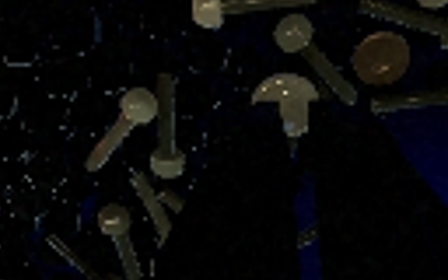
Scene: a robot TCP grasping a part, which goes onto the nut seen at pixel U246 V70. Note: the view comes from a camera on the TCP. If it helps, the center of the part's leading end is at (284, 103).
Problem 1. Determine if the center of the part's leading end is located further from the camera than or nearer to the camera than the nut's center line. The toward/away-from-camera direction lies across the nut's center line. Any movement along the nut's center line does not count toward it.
Further
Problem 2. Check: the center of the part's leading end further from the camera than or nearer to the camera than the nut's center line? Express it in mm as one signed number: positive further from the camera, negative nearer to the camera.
4
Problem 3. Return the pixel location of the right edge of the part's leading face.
(318, 99)
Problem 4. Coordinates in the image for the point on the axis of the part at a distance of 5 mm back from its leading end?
(286, 118)
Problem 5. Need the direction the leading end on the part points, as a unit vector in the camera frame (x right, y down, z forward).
[-0.02, -0.59, 0.81]
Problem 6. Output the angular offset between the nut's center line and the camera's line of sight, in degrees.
24°
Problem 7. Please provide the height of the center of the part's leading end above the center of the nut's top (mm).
8 mm
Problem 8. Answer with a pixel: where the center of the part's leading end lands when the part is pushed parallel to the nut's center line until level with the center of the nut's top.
(281, 84)
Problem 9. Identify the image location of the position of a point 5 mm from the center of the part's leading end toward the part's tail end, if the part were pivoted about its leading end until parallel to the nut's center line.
(287, 117)
